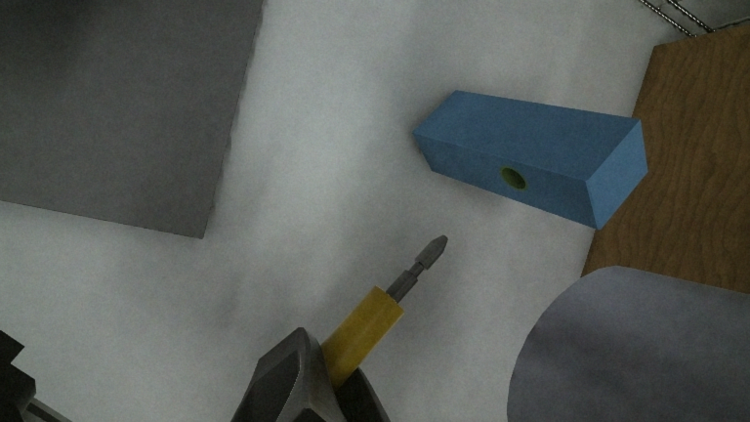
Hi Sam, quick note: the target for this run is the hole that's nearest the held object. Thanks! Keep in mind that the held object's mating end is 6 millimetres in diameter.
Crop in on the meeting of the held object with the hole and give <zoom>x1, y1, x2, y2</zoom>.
<zoom>310, 140, 540, 370</zoom>
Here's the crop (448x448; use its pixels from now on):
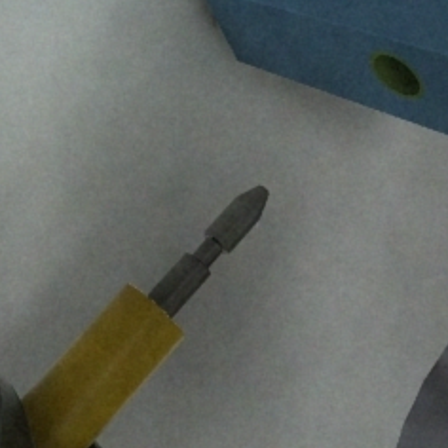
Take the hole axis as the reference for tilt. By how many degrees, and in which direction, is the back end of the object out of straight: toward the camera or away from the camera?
3.3°, away from the camera
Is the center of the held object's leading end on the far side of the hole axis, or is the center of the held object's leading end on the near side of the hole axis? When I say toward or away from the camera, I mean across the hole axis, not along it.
far side
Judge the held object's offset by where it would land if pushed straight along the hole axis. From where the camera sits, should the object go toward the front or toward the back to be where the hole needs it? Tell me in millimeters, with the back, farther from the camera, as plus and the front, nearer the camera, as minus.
-5.8 mm
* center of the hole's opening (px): x=396, y=75
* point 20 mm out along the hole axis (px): x=327, y=149
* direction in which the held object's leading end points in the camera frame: [0.67, -0.71, 0.21]
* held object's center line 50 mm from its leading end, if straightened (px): x=72, y=395
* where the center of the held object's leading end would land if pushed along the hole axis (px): x=371, y=74
